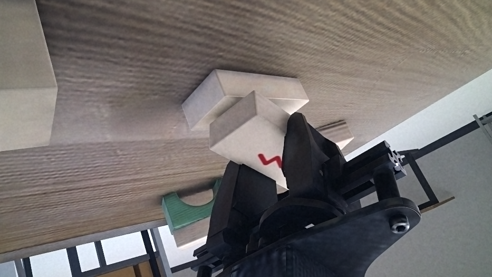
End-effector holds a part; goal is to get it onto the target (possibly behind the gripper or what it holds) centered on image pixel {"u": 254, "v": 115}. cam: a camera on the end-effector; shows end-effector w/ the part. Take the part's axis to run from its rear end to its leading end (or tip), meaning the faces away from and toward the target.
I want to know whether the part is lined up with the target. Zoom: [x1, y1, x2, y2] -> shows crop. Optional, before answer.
[140, 0, 400, 260]
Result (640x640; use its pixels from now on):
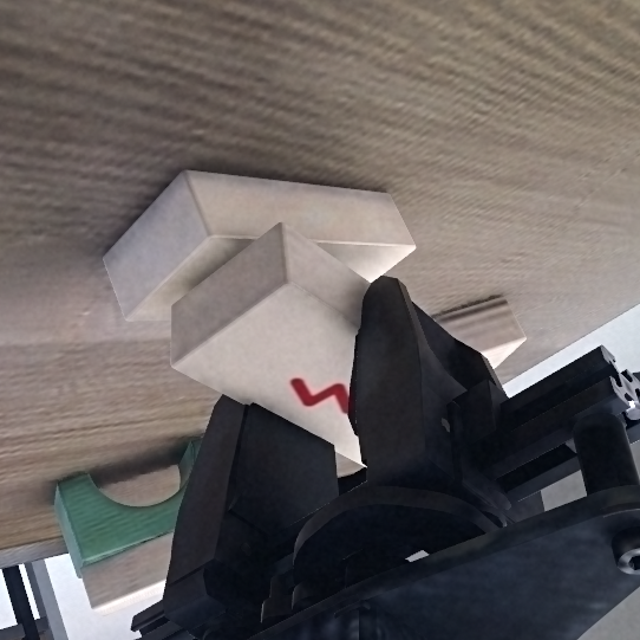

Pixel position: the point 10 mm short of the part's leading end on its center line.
(339, 374)

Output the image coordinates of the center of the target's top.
(280, 283)

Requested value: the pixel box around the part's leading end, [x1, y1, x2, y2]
[169, 217, 483, 422]

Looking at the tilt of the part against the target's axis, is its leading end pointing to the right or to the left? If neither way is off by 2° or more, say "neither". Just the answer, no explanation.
Right

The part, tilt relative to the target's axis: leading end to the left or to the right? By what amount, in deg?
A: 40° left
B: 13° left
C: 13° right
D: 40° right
C

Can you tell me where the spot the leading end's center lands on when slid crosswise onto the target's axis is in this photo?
(309, 349)

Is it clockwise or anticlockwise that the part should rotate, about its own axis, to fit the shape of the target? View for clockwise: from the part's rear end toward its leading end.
Anticlockwise

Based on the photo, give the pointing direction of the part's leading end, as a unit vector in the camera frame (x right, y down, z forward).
[-0.06, -0.77, 0.64]

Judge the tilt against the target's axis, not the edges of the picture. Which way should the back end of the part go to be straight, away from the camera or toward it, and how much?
Away from the camera, 23 degrees.

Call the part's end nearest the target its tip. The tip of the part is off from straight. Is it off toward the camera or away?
away

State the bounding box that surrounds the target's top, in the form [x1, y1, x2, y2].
[122, 235, 420, 323]

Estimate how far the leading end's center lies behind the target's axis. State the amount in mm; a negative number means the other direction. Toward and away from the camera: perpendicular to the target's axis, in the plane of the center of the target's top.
-2.8

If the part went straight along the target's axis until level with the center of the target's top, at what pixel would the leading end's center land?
(304, 266)

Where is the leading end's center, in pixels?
(334, 334)
